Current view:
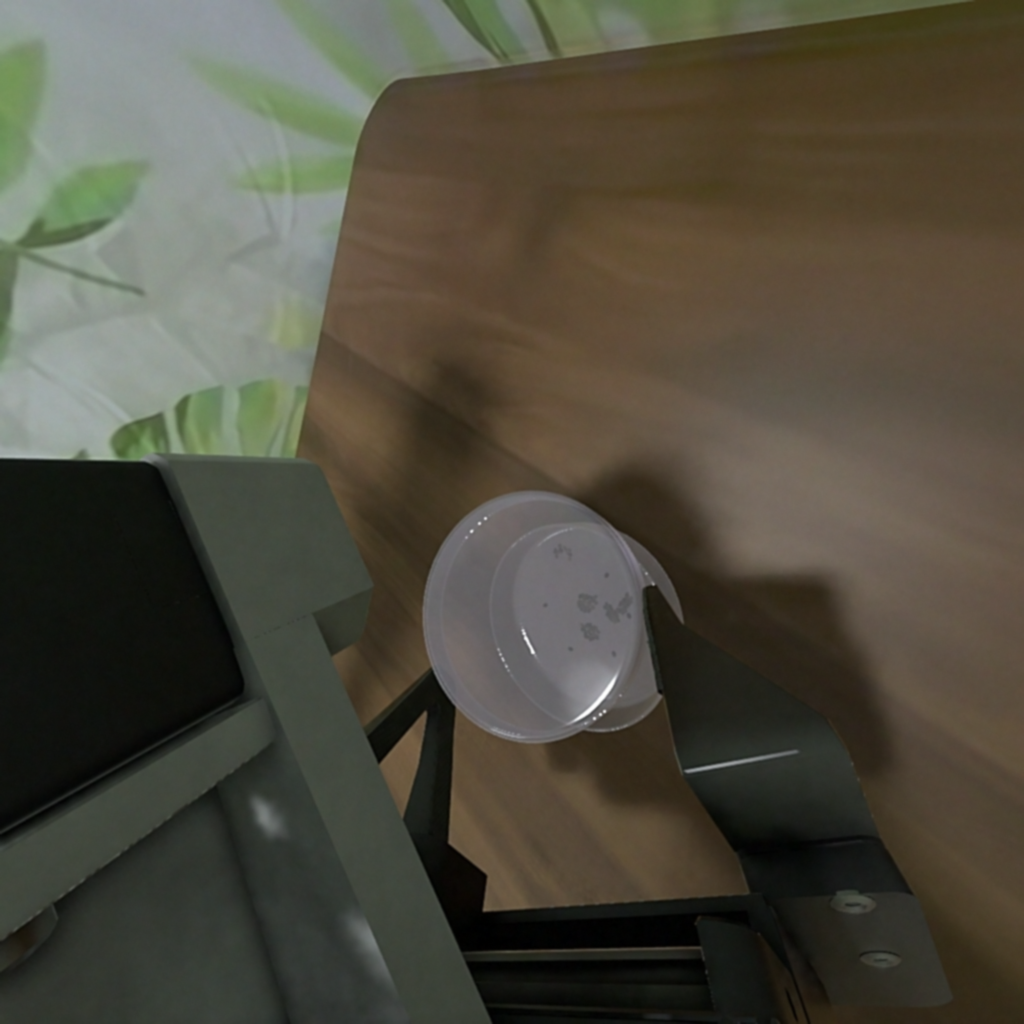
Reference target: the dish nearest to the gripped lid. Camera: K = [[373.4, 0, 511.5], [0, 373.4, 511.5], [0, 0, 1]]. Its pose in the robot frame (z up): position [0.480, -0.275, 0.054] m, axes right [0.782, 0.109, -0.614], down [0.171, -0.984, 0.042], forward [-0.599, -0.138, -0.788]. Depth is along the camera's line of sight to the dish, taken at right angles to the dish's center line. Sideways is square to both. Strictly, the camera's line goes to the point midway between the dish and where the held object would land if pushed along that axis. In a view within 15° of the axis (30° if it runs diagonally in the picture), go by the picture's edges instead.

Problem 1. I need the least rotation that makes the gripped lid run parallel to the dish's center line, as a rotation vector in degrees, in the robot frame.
[17, -6, 0]

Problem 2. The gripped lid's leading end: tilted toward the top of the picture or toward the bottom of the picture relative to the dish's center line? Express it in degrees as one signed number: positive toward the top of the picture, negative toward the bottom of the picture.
-9

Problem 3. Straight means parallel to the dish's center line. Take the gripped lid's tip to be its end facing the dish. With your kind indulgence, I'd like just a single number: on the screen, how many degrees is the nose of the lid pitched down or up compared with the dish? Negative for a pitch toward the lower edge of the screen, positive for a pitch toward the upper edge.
-9°

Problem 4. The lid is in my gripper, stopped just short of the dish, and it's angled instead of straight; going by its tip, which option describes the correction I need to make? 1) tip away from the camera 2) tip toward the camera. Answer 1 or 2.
2

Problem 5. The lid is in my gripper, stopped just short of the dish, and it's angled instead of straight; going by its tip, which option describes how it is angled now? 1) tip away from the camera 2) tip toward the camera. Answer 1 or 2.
1
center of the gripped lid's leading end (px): (530, 606)
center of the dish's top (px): (566, 625)
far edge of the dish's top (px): (499, 655)
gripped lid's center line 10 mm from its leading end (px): (518, 606)
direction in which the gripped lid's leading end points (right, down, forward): [0.47, 0.23, 0.85]
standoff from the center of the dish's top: 17.3 mm
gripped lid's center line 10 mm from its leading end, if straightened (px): (515, 612)
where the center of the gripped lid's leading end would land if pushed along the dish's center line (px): (552, 597)
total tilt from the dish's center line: 18°
